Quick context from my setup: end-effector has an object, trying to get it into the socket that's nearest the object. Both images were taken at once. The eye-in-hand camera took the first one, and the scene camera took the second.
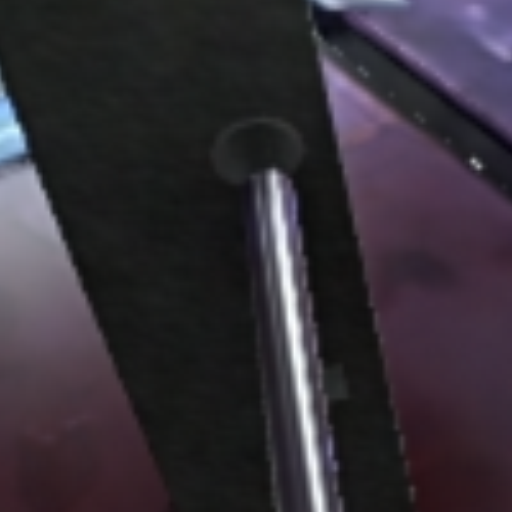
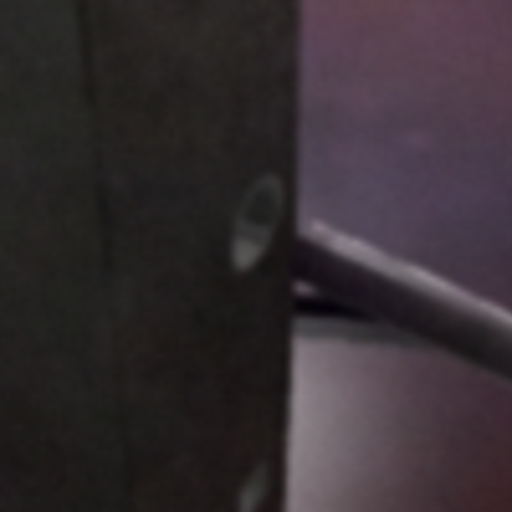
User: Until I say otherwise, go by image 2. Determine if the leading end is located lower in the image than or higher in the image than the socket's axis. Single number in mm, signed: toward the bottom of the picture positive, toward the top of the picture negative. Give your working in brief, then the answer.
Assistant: Leading end at (301, 251), socket at (256, 224)
Gap along the axis ≈ 6.7 mm
Pushed straight in, it lands at (257, 235)
Its miss has a component of 10.3 px toward the bottom of the picture
Scale that way ≈ 7.37 px/mm
Offset = 10.3 / 7.37 = 1.4 mm
=> 1.4

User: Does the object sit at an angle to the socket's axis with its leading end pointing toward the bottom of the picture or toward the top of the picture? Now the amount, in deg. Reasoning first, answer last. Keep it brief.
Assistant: Leading end at (301, 251)
30 mm back along its center line: (506, 343)
If it were straight, that would be at (511, 329)
The difference has a component of 15.1 px toward the bottom of the picture
At about 7.81 px/mm, that's 15.1 / 7.81 = 1.9 mm
Its rear end leans asin(1.9 / 30) = 4° that way, so its leading end points toward the top of the picture
=> 4° up

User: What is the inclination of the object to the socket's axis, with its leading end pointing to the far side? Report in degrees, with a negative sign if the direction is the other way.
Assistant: -2

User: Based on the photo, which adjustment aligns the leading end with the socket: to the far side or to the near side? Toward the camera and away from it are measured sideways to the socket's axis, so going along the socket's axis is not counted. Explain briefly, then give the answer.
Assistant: Image 2: leading end at (301, 251), socket at (256, 224)
Image 1: leading end at (266, 189), socket at (258, 153)
Let g be the gap along the axis, d the offset away from image 2's camera, and s the offset downward in image 2
s ≈ 1.4 mm
In image 2 it looks 6.8 mm out along the axis: 0.94 g + 0.35 d = 6.8
In image 1 it looks 0.2 mm across the axis (right is positive): 0.75 d - 0.66 s = 0.2
Solving: g = 6.7 mm, d = 1.5 mm
=> near side
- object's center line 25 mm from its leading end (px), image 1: (287, 309)
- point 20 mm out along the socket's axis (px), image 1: (274, 235)
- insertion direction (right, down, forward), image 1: [-0.12, -0.54, 0.83]
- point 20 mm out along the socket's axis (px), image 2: (393, 273)
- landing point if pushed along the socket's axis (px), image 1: (261, 162)
